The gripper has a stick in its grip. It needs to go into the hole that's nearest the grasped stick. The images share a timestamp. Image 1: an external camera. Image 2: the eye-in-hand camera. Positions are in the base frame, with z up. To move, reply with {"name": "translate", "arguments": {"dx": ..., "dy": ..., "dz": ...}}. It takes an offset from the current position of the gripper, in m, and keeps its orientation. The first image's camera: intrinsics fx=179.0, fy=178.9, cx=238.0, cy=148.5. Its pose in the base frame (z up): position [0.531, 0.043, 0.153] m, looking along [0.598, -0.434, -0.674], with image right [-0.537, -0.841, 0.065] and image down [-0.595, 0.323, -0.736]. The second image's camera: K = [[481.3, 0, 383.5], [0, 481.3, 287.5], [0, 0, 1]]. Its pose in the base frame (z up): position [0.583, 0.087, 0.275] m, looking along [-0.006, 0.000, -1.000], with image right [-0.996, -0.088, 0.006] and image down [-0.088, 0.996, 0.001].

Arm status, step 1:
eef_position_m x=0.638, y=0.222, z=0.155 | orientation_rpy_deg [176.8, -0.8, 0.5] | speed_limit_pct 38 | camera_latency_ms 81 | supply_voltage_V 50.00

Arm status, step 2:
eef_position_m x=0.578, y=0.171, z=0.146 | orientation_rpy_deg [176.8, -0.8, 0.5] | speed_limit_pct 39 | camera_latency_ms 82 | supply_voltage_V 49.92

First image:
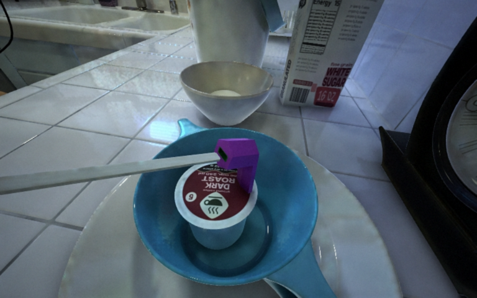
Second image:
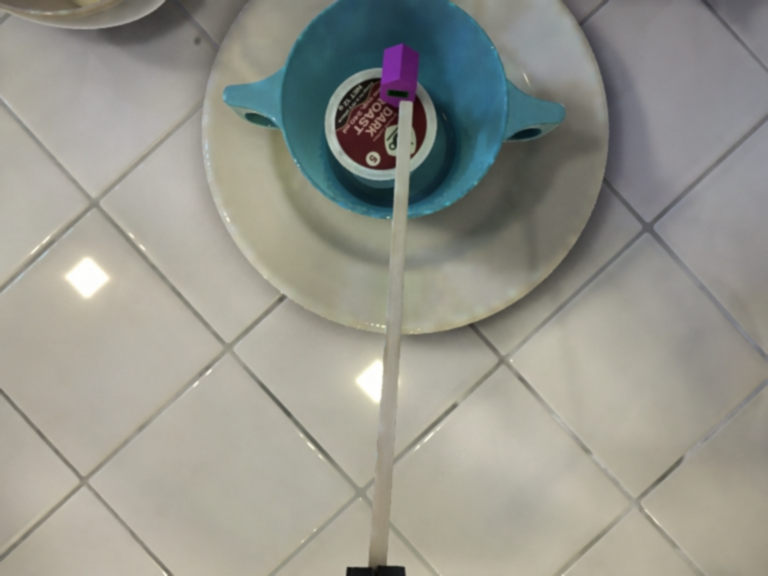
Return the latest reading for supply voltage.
49.92 V
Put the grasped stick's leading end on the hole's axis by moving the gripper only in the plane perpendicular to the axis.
{"name": "translate", "arguments": {"dx": 0.003, "dy": 0.001, "dz": -0.002}}
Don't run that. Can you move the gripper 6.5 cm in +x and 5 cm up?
{"name": "translate", "arguments": {"dx": 0.065, "dy": 0.000, "dz": 0.050}}
